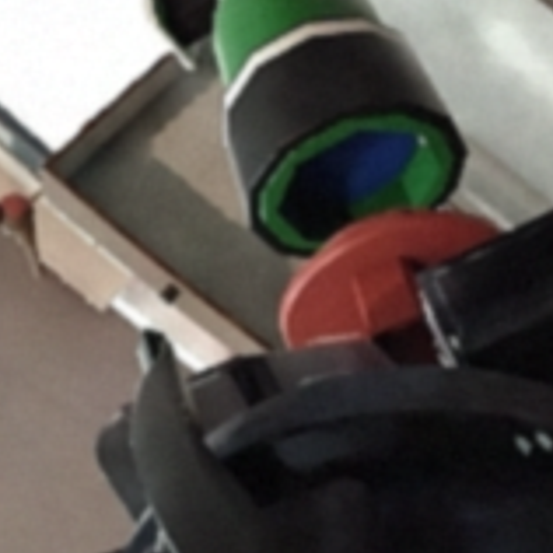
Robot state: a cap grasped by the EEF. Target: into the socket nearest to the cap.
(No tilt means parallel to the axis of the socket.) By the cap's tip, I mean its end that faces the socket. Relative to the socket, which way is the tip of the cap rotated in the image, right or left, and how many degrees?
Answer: Right, 3 degrees
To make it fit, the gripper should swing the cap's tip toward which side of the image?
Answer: Left
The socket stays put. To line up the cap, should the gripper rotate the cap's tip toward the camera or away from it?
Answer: Rotate the tip 8° toward the camera.
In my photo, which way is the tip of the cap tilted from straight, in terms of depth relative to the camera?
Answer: Away from the camera
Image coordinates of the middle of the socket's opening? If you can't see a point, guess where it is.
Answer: (360, 190)
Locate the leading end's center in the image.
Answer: (390, 265)
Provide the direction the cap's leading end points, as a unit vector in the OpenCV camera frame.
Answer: [-0.30, -0.68, 0.67]
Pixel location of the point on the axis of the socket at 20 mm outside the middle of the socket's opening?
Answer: (385, 249)
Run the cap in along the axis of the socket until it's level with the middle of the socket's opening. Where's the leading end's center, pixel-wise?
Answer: (358, 189)
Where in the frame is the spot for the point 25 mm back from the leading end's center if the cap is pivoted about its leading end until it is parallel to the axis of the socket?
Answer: (428, 352)
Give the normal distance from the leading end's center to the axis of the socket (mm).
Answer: 0.8 mm
